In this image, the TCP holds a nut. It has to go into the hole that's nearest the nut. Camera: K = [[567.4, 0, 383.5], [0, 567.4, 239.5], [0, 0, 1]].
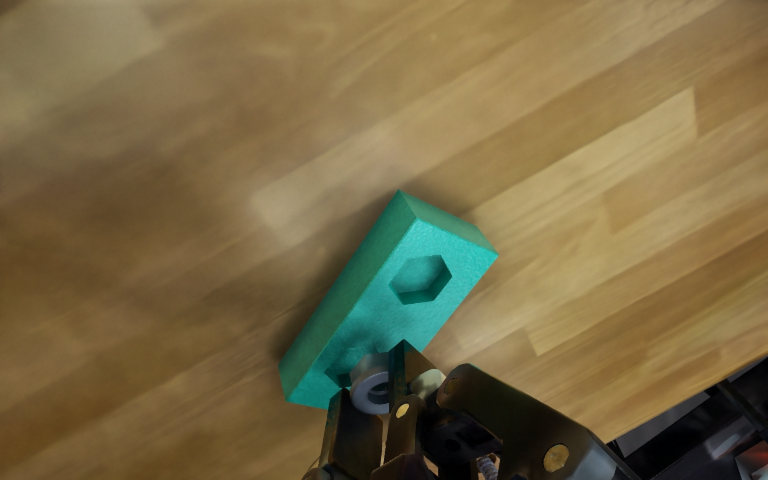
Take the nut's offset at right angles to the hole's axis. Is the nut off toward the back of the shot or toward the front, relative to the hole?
Toward the front
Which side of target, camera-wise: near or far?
Near.
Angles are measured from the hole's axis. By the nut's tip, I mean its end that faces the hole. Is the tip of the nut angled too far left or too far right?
Too far right
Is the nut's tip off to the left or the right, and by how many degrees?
The right, 4°
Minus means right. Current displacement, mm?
-7.3 mm
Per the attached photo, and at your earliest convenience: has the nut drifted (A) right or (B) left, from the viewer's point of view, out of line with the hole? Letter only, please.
A
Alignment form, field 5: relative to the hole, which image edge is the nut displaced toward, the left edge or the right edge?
Right edge
